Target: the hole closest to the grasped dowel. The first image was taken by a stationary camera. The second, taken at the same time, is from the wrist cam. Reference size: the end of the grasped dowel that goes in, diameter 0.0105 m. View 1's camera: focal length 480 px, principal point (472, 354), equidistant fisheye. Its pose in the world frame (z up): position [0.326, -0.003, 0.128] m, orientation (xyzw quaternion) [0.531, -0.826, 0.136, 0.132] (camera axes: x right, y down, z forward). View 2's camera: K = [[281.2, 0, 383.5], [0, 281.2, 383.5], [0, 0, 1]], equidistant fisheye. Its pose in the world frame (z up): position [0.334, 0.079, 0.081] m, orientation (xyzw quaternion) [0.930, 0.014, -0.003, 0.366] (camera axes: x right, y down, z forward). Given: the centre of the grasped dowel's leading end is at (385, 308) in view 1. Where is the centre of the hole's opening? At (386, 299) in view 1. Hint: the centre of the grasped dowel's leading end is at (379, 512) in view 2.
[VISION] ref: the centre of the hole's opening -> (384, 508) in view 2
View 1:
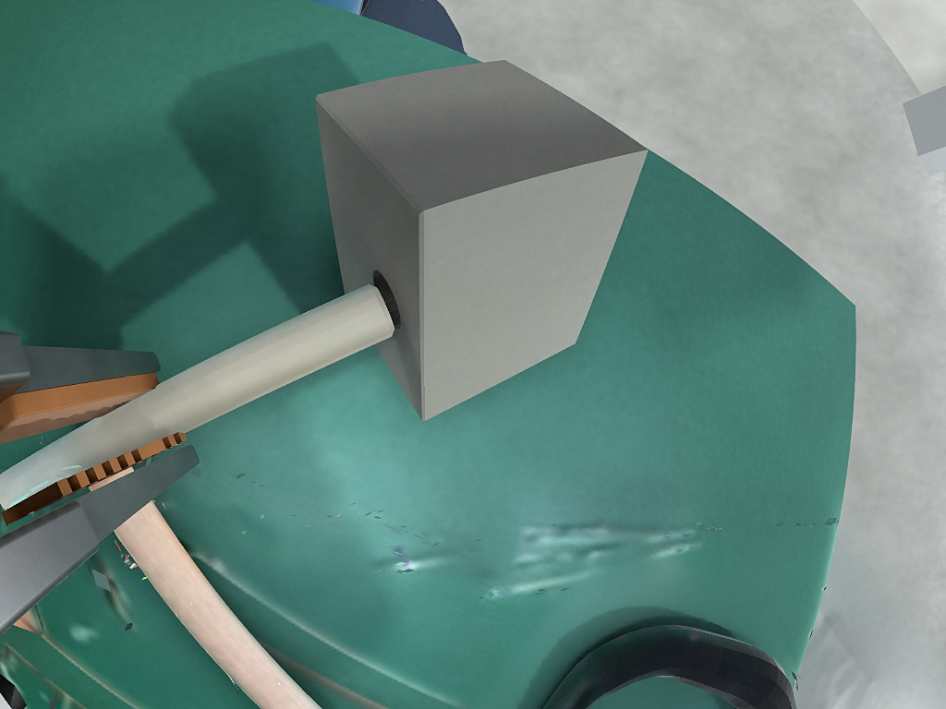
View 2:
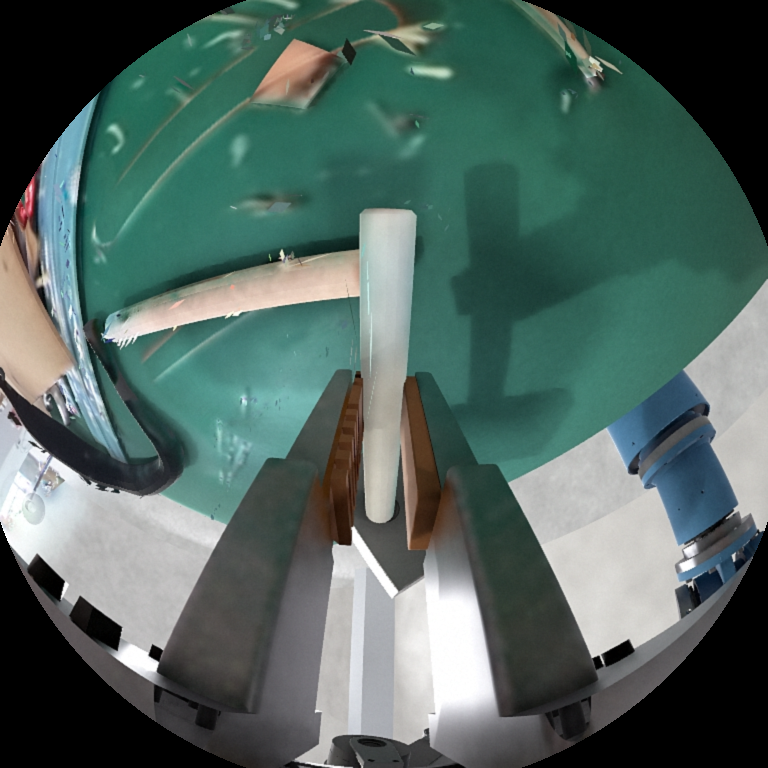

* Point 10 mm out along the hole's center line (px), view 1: (338, 319)
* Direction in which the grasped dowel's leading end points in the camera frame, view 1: [0.89, -0.41, 0.21]
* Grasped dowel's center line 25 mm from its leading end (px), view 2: (380, 472)
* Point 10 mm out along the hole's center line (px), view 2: (384, 498)
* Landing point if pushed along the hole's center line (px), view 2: (379, 513)
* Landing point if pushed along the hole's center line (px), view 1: (392, 305)
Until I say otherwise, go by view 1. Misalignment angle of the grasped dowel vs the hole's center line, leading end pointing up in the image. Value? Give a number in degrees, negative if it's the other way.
+1.0
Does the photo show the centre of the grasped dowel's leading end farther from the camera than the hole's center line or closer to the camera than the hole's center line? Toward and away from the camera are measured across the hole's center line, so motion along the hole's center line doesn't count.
Closer
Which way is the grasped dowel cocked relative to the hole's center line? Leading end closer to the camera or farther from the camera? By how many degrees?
9.4 degrees closer
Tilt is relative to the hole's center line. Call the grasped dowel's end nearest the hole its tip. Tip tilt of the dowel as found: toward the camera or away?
As found, the tip is tilted 9.4° toward the camera.
